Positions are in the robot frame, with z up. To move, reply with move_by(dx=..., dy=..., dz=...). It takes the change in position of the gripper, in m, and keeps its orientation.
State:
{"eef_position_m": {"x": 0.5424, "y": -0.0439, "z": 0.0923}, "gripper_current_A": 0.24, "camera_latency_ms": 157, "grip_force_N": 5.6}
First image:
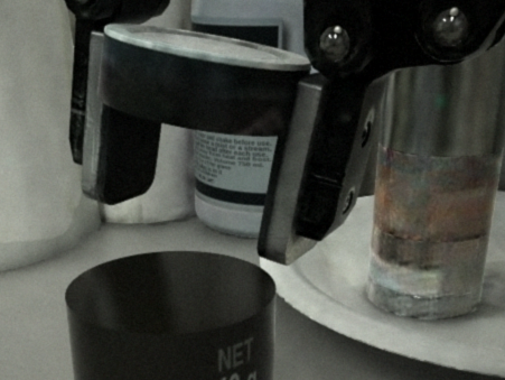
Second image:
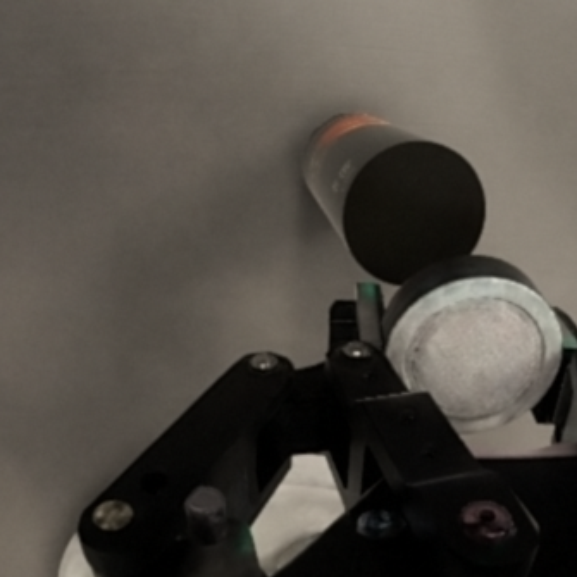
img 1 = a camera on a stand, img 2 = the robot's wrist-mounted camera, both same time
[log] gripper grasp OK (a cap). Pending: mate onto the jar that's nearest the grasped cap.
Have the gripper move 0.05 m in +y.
move_by(dx=0.0000, dy=0.0500, dz=0.0000)
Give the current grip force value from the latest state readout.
5.6 N
